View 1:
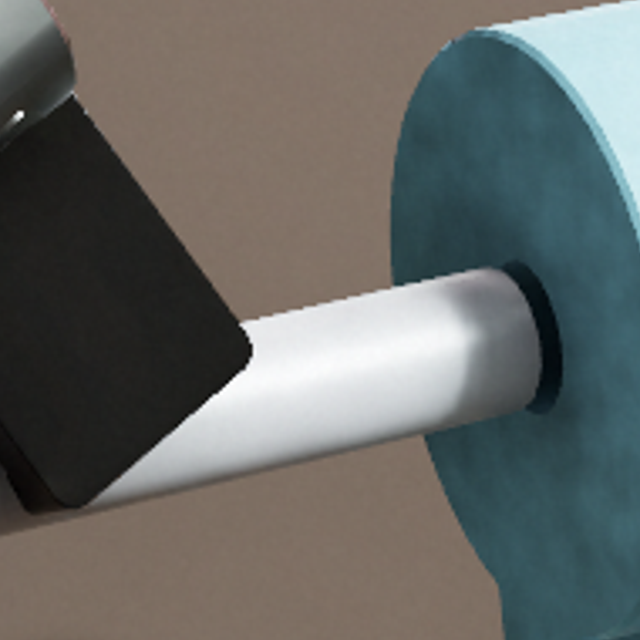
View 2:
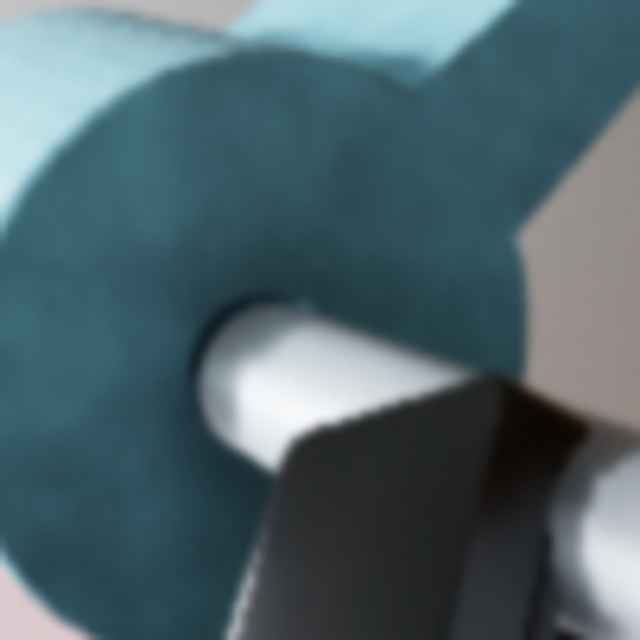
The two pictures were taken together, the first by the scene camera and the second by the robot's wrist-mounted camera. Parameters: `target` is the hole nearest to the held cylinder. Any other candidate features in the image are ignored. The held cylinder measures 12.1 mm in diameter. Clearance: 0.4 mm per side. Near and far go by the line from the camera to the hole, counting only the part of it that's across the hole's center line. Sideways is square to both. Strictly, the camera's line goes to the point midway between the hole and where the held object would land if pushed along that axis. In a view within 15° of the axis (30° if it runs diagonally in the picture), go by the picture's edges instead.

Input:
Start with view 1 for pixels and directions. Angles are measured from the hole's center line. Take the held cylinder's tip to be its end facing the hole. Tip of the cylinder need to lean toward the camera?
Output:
Yes
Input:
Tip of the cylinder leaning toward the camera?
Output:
No
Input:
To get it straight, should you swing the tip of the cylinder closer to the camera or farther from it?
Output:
closer
